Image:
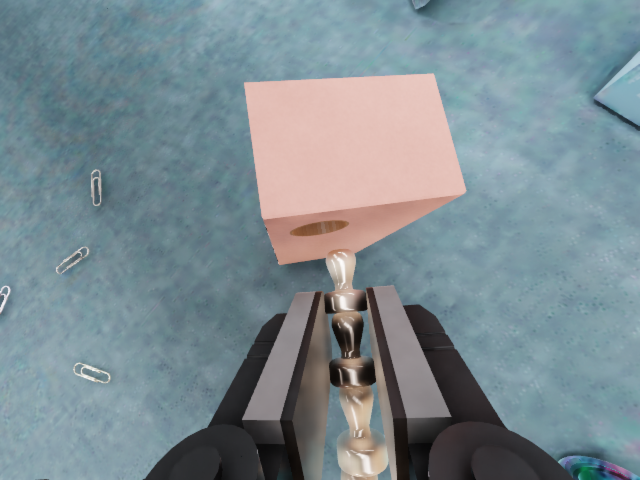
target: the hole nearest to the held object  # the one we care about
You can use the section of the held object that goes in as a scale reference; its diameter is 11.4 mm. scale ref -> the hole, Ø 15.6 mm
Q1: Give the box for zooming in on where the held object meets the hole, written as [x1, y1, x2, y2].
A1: [170, 180, 450, 460]
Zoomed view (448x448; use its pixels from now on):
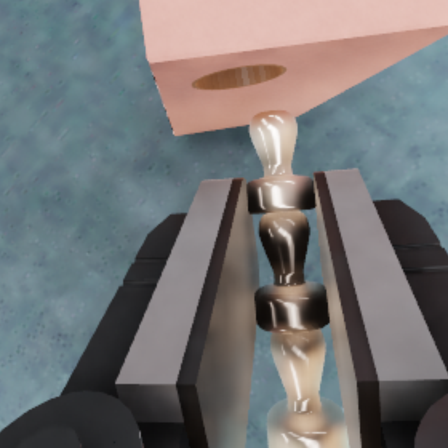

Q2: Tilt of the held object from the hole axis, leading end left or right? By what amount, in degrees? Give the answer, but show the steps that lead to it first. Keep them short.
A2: Leading end at (271, 113)
30 mm back along its center line: (291, 302)
If it were straight, that would be at (304, 295)
The difference has a component of 14.1 px left
At about 6.35 px/mm, that's 14.1 / 6.35 = 2.2 mm
Its tail end leans asin(2.2 / 30) = 4° that way, so its leading end points right
Answer: 4° right

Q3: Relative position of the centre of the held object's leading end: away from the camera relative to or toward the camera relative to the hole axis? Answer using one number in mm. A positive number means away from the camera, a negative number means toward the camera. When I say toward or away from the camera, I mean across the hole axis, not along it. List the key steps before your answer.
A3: Leading end at (271, 113), hole at (239, 78)
Gap along the axis ≈ 7.1 mm
Pushed straight in, it lands at (264, 73)
Its miss has a component of 0.3 px toward the camera
Scale that way ≈ 1.19 px/mm
Offset = 0.3 / 1.19 = 0.3 mm
Answer: -0.3

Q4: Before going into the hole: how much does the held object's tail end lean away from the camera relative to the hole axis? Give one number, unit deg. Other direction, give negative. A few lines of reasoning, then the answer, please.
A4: Leading end at (271, 113)
30 mm back along its center line: (291, 302)
If it were straight, that would be at (304, 295)
The difference has a component of 6.5 px toward the camera
At about 2.12 px/mm, that's 6.5 / 2.12 = 3.1 mm
Its tail end leans asin(3.1 / 30) = 6° that way, so its leading end points away from the camera
Answer: -6
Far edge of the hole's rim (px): (241, 86)
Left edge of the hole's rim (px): (196, 86)
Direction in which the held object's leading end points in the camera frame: [-0.08, -0.96, 0.27]
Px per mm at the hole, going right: 5.6
